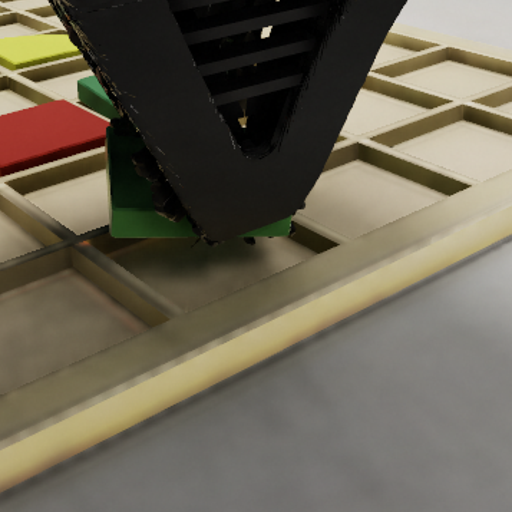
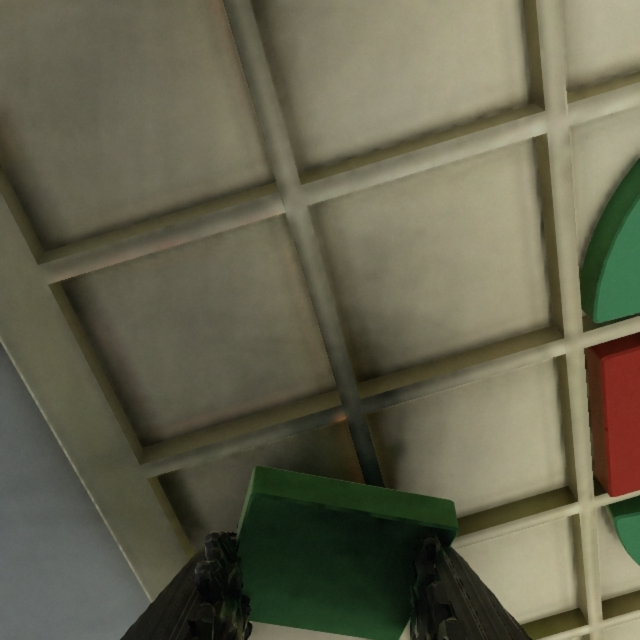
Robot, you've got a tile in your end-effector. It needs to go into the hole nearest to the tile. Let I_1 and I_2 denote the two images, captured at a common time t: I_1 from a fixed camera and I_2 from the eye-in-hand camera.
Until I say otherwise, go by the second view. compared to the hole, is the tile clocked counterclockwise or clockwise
clockwise

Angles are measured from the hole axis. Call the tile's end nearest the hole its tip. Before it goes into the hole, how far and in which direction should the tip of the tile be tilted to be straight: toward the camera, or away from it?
5° away from the camera

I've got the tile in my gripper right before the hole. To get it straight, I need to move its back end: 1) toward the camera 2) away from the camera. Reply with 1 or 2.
1

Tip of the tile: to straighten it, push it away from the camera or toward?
Away

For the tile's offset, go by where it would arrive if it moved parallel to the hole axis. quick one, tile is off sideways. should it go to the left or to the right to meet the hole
to the left

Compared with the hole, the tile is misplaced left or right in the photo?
Right

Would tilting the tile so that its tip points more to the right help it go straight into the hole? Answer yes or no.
no

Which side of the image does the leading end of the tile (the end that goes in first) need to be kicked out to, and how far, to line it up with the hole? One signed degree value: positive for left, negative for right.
9°

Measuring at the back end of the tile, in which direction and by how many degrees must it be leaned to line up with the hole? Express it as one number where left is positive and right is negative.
-9°
